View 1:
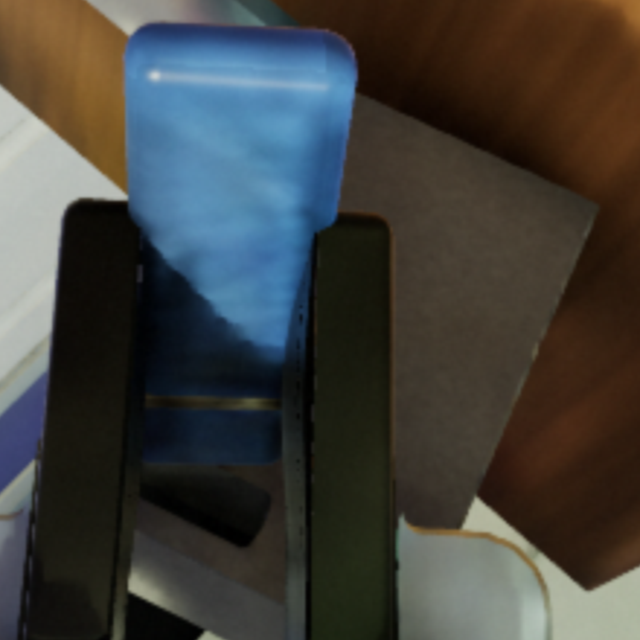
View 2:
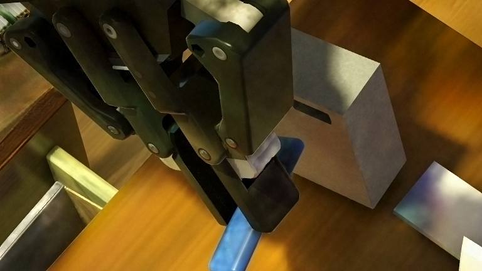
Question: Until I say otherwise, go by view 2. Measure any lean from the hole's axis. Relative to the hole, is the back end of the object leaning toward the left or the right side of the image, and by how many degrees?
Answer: Toward the right side, 9 degrees
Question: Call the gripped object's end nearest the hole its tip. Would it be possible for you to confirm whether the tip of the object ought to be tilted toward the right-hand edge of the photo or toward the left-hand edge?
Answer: It ought to be tilted toward the right-hand edge.
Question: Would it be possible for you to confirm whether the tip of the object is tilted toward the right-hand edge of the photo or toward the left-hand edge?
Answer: It is tilted toward the left-hand edge.
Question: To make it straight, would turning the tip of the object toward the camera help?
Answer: No
